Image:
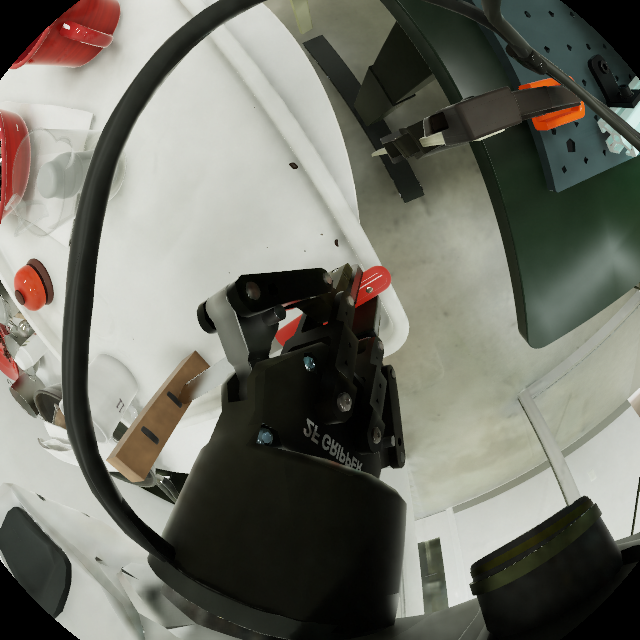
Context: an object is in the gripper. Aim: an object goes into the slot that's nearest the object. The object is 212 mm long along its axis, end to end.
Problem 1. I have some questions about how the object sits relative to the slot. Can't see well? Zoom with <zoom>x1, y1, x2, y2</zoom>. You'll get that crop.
<zoom>120, 340, 220, 440</zoom>
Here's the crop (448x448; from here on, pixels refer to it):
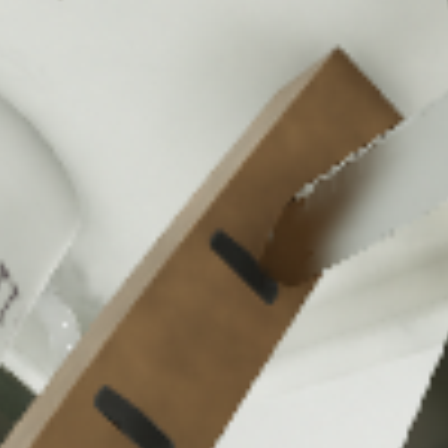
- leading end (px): [263, 273]
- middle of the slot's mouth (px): [245, 265]
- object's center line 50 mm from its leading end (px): [407, 181]
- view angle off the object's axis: 40 degrees
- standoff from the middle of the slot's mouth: 2 mm
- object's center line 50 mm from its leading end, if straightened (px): [398, 195]
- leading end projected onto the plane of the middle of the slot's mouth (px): [259, 276]
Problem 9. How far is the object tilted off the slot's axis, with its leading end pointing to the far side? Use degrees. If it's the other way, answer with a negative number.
-4
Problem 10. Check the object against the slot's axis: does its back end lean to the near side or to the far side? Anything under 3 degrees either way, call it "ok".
far side
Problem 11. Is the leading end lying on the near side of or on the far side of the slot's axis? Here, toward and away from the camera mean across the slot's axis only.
far side
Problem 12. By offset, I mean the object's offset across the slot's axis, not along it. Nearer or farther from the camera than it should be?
farther
